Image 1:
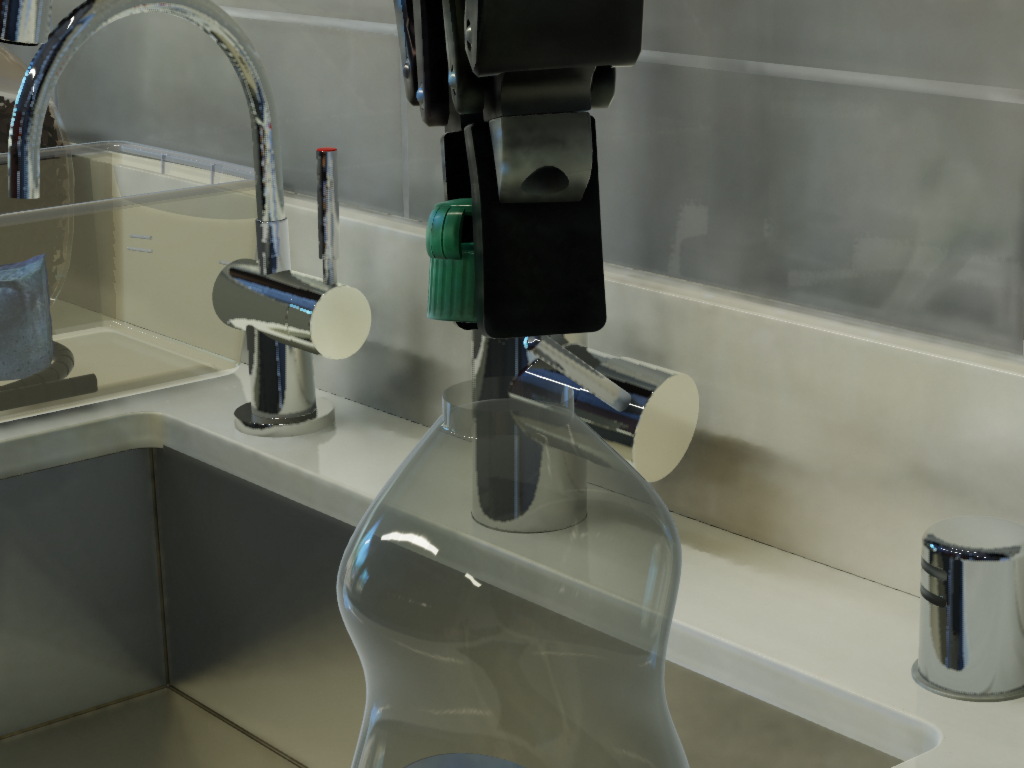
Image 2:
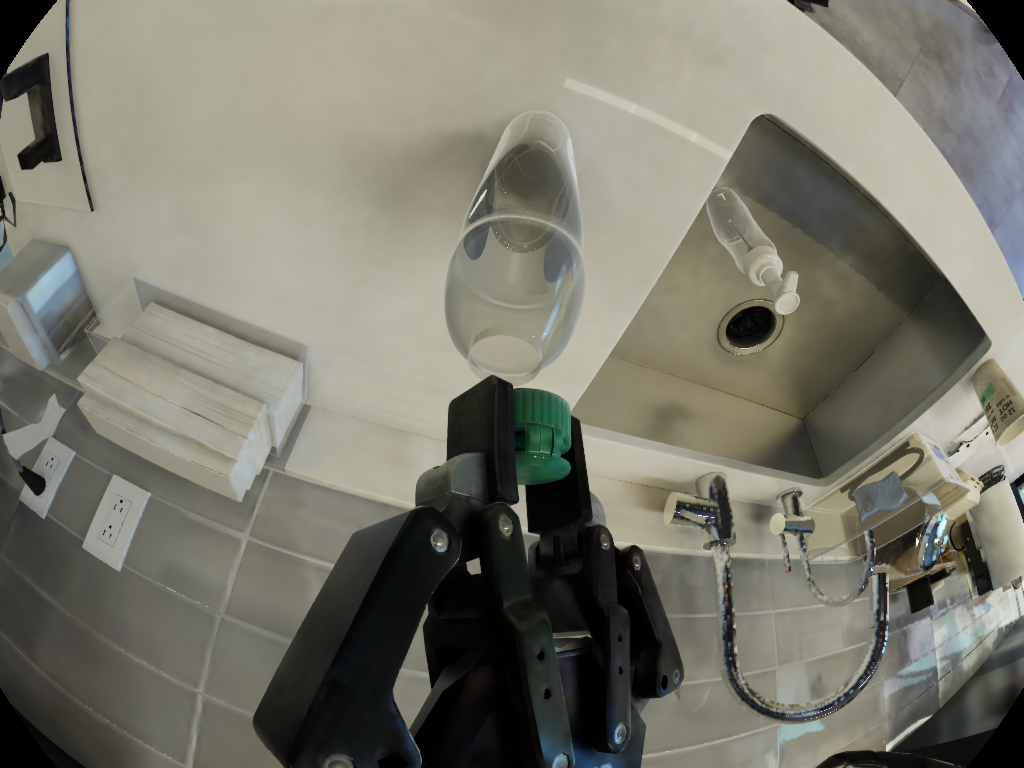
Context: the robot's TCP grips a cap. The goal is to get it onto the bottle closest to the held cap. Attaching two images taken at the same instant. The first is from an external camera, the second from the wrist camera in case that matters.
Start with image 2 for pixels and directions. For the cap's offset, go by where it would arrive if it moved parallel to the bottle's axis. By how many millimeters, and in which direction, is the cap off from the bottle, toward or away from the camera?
10 mm away from the camera
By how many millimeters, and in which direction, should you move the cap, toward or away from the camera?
10 mm toward the camera
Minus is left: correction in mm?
-8 mm
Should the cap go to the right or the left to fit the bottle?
It should go to the left.
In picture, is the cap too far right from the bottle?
Yes
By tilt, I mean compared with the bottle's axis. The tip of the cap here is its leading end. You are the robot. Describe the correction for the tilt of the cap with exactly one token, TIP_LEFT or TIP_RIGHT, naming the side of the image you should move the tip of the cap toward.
TIP_RIGHT
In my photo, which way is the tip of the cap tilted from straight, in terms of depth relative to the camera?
Toward the camera
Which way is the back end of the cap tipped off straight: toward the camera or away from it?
The back end is tipped away from the camera.
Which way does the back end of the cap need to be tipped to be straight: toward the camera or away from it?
The back end needs to be tipped toward the camera.
